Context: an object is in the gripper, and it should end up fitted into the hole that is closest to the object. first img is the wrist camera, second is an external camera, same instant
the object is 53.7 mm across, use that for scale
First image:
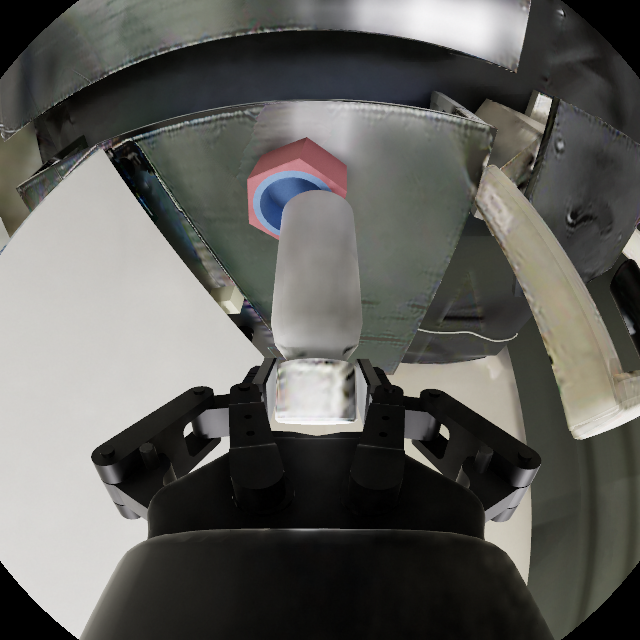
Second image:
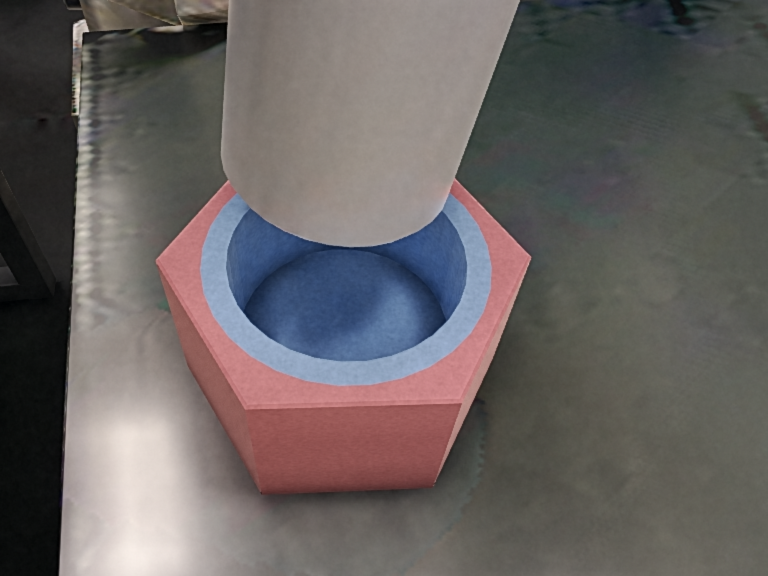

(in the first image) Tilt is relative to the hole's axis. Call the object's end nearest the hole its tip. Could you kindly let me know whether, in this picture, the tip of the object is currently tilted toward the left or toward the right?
The tip is tilted toward the left.
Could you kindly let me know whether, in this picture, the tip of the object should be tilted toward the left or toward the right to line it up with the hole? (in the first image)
The tip should be tilted toward the right.
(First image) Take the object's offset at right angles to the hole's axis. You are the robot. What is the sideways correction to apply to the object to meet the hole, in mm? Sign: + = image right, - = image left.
-19.1 mm
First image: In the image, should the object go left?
Yes
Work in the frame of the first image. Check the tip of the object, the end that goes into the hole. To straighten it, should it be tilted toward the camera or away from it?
Away from it
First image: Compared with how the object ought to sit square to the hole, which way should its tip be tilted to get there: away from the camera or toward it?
Away from the camera
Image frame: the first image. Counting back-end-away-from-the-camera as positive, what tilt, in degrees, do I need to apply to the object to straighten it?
-8 degrees
